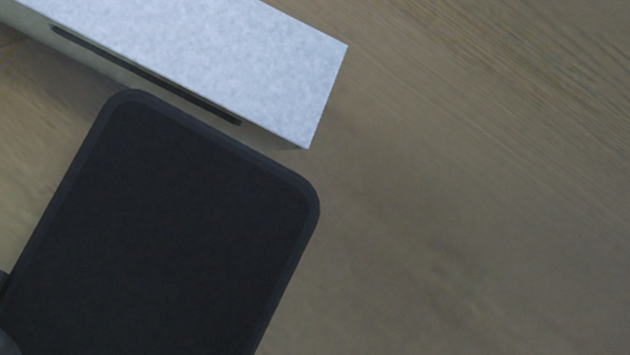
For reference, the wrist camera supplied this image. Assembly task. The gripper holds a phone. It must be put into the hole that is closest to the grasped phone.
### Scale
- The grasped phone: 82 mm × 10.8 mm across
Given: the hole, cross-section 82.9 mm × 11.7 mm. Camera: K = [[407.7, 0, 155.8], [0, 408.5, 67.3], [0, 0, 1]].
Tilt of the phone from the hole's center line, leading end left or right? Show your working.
Leading end at [221, 132]
50 mm back along its center line: [153, 263]
If it were straight, that would be at [158, 272]
The difference has a component of 6.0 px left
At about 3.08 px/mm, that's 6.0 / 3.08 = 1.9 mm
Its back end leans asin(1.9 / 50) = 2° that way, so its leading end points right
Answer: right

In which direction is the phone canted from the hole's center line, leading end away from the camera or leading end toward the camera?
toward

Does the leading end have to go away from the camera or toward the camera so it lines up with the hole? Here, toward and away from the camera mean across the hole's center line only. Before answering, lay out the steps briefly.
Leading end at [221, 132], hole at [145, 75]
Gap along the axis ≈ 8.0 mm
Pushed straight in, it lands at [230, 112]
Its miss has a component of 4.5 px toward the camera
Scale that way ≈ 0.61 px/mm
Offset = 4.5 / 0.61 = 7.4 mm
Answer: away

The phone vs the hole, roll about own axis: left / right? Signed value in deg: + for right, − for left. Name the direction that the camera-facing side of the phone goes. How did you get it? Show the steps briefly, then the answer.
Across its leading end, its midline runs from [136, 85] to [311, 181]
Matched to the hole, that would run from [135, 85] to [308, 180]
So it's rolled about 4° left
Answer: -4

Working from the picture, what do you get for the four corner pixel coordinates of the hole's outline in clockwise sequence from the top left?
[46, 21], [247, 123], [238, 126], [51, 31]

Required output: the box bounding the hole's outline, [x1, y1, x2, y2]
[46, 21, 247, 126]

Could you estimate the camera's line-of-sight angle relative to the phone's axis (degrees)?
88

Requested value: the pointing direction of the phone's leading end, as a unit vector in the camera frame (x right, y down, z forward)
[0.48, -0.87, 0.09]

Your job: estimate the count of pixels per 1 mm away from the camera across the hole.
0.6

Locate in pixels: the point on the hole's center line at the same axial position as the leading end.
[136, 93]
